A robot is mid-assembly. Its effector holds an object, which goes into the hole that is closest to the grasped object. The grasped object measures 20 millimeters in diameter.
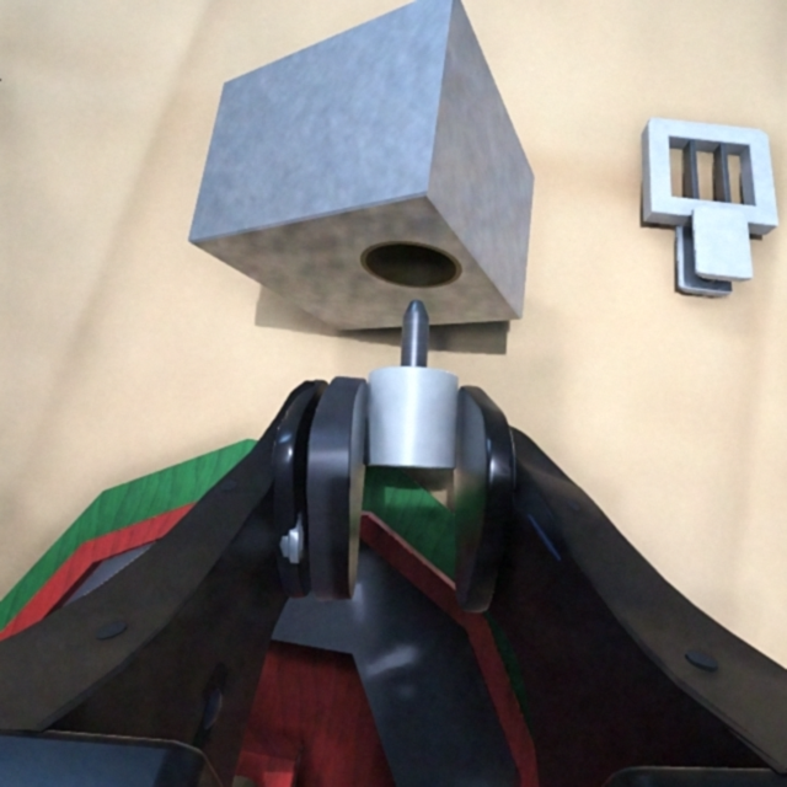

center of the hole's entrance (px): [410, 266]
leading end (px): [416, 301]
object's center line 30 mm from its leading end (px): [410, 432]
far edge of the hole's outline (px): [408, 285]
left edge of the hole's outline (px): [365, 261]
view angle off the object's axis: 70°
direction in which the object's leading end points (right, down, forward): [0.05, -0.99, 0.16]
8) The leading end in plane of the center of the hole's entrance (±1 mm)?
no
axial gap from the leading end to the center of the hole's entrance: 8.2 mm
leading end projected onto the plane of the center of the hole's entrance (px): [421, 268]
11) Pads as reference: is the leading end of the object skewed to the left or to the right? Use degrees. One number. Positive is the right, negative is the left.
0
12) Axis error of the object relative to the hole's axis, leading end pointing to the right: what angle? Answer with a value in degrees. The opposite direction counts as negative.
-5
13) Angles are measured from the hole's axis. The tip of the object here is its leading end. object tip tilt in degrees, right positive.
-5
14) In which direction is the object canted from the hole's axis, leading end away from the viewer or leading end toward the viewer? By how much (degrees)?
toward, 2°
